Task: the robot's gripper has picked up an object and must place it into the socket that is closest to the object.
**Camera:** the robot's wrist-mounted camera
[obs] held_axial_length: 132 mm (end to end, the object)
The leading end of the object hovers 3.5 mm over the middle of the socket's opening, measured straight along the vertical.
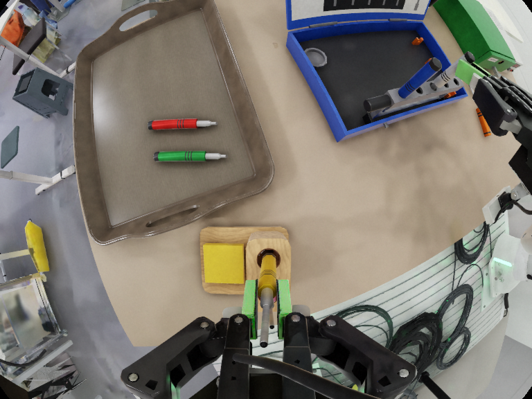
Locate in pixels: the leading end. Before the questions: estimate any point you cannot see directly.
(269, 258)
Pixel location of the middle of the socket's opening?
(268, 259)
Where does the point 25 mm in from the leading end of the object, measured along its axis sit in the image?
(268, 267)
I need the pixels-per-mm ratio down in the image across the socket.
0.9
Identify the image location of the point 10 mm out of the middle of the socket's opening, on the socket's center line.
(269, 262)
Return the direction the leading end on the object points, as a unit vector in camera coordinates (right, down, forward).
[0.03, -0.06, 1.00]
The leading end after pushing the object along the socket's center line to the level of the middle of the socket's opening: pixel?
(269, 257)
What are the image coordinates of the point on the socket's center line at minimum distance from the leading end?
(268, 260)
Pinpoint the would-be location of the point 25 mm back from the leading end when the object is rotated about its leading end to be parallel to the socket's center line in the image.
(270, 265)
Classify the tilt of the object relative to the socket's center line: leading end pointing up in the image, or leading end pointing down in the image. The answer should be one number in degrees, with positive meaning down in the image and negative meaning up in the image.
-4
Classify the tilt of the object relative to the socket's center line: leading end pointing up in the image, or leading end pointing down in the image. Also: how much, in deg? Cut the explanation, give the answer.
4° up
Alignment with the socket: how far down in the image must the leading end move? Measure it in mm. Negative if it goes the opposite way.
1.9
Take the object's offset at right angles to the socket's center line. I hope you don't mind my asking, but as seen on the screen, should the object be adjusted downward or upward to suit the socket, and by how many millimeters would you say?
Downward, 1.9 mm
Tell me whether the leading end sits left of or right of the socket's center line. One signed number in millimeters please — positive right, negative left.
0.5
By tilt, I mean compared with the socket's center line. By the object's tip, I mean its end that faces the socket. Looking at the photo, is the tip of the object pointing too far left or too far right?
It's pointing too far right.
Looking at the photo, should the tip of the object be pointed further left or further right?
It should be pointed further left.
